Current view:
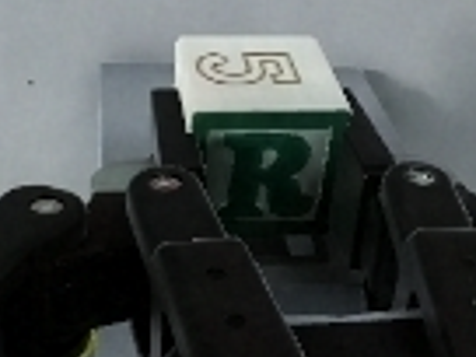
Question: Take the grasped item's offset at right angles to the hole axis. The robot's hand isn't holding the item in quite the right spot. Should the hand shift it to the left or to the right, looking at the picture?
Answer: It should shift it to the left.
